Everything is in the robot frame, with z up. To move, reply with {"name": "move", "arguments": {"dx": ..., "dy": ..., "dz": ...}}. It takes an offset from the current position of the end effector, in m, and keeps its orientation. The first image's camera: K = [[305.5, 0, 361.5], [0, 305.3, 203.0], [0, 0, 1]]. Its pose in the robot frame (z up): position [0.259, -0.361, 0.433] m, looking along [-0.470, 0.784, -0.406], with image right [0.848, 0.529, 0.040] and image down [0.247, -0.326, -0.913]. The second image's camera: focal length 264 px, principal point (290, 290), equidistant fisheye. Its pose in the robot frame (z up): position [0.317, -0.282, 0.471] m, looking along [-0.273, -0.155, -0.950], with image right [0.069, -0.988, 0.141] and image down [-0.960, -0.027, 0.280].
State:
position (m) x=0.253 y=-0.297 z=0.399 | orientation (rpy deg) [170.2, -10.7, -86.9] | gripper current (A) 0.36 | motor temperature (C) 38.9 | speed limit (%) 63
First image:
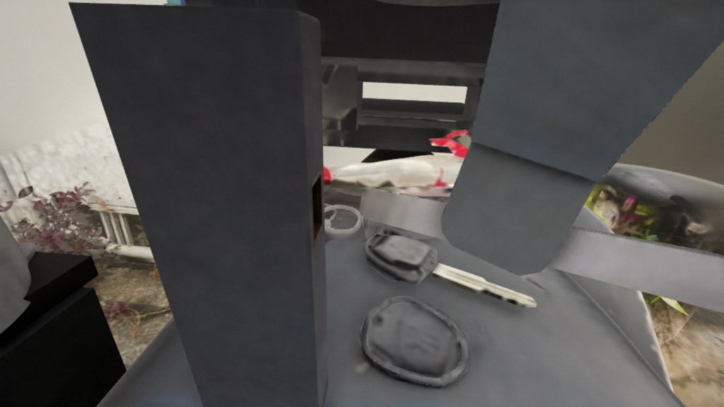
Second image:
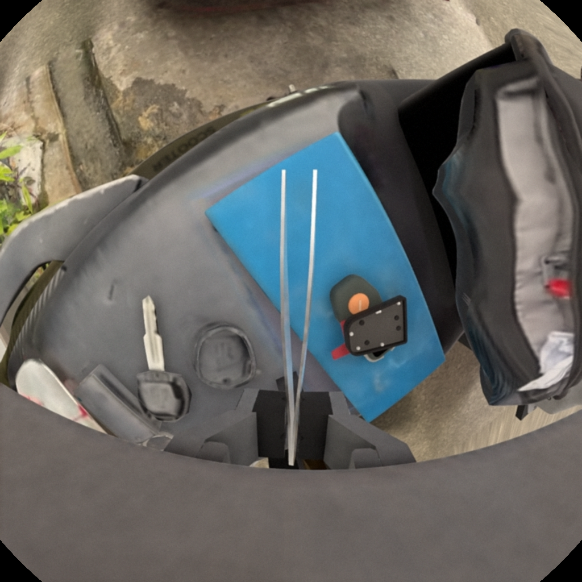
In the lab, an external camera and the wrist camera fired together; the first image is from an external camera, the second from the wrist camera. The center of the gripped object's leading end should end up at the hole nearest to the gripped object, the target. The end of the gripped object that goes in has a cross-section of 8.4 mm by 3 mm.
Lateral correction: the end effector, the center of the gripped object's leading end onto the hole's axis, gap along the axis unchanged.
{"name": "move", "arguments": {"dx": 0.003, "dy": -0.006, "dz": 0.001}}
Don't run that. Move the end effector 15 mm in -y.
{"name": "move", "arguments": {"dx": 0.000, "dy": -0.015, "dz": 0.000}}
